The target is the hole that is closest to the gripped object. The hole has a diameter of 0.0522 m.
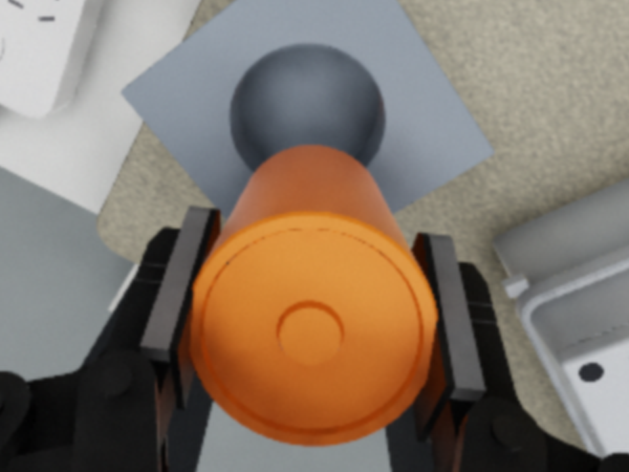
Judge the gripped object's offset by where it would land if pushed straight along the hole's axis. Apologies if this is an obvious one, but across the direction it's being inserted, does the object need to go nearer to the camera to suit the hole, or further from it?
nearer
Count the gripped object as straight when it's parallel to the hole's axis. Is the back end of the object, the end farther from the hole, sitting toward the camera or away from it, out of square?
Toward the camera
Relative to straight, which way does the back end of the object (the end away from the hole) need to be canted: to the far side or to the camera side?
Far side
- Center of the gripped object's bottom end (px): (311, 214)
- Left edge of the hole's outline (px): (228, 119)
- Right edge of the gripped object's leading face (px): (382, 218)
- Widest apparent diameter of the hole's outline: 155 px
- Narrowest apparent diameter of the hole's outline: 147 px
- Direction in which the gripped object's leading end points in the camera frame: [0.06, -0.17, 0.98]
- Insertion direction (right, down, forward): [0.07, -0.34, 0.94]
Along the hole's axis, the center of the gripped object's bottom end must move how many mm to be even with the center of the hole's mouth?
Can't tell exactly from this far: roughly 0 to 18 mm. A closer look would help.
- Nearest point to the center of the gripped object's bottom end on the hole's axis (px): (305, 129)
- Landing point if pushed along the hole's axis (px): (311, 203)
